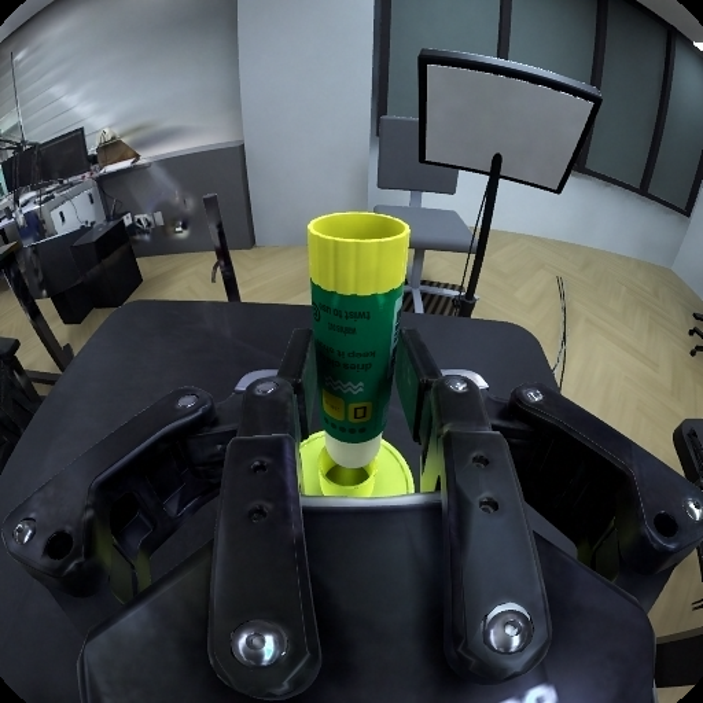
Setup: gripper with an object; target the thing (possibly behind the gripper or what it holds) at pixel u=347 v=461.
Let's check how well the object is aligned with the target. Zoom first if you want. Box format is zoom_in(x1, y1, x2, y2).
zoom_in(250, 270, 520, 540)
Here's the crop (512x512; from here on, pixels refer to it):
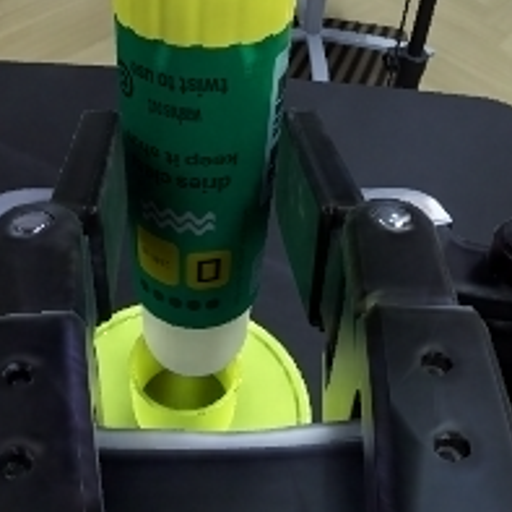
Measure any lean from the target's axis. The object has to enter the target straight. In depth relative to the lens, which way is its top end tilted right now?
Away from the lens
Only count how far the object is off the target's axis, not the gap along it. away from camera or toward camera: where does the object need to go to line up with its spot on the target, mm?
toward camera, 4.9 mm
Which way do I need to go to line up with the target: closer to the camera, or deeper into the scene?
Closer to the camera.
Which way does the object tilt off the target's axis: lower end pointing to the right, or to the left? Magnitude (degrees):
right, 0.3°
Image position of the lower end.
(194, 337)
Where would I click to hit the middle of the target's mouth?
(185, 364)
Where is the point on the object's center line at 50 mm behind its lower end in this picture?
(198, 199)
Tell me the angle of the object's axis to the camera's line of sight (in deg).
34.5°
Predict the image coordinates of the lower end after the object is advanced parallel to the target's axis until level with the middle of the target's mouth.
(194, 348)
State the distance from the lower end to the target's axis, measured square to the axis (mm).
5.4 mm
